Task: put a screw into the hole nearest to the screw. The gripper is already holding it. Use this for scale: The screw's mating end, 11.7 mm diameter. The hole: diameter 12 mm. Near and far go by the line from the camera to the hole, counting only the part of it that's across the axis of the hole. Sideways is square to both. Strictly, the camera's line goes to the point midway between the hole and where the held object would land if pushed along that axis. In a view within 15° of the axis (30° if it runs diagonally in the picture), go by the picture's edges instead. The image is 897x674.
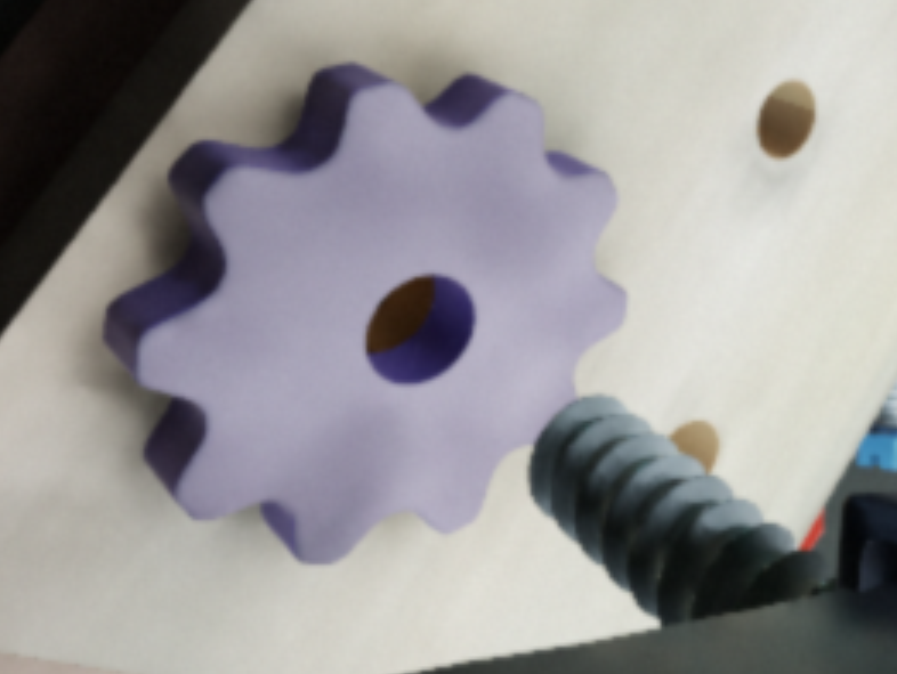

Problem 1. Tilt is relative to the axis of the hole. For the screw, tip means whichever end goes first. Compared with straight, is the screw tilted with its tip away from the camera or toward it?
It's tilted with its tip away from the camera.

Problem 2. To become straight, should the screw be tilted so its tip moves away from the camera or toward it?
It should be tilted so its tip moves toward the camera.

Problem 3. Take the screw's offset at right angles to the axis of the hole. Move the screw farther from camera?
No
